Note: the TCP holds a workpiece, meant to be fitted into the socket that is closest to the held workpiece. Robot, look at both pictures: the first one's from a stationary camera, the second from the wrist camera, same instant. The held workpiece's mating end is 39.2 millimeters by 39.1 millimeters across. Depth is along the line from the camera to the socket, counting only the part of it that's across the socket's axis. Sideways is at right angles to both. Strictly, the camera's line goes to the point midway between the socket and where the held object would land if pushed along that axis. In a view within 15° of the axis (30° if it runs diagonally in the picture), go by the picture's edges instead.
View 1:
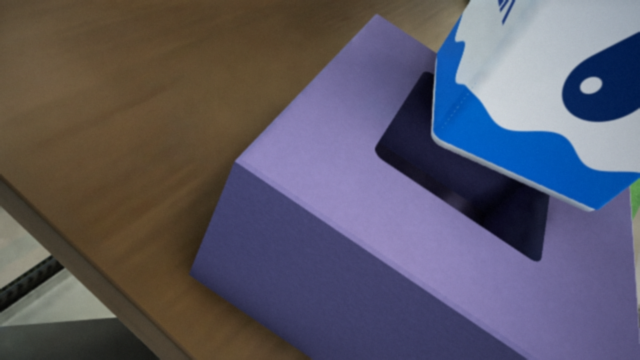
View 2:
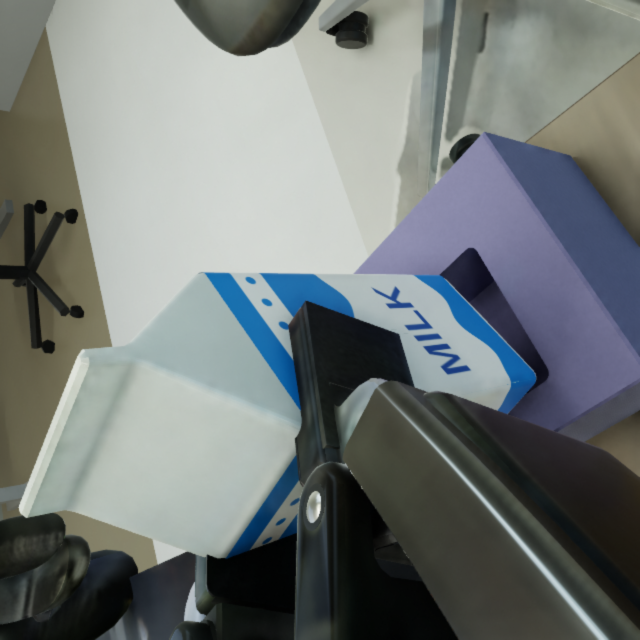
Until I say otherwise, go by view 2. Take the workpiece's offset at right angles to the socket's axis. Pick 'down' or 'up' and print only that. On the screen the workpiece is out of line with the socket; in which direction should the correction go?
up
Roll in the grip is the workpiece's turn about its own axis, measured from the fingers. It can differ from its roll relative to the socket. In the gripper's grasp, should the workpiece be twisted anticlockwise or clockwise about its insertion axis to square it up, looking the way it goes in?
Clockwise
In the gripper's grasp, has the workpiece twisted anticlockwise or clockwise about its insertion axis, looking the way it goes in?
Anticlockwise
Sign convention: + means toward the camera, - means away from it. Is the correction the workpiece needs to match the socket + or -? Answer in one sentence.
The correction is -.
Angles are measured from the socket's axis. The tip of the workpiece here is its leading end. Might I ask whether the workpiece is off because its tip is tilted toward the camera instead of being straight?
No
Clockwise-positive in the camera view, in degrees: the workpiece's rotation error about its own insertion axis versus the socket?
-13°
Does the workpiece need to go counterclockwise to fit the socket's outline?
No
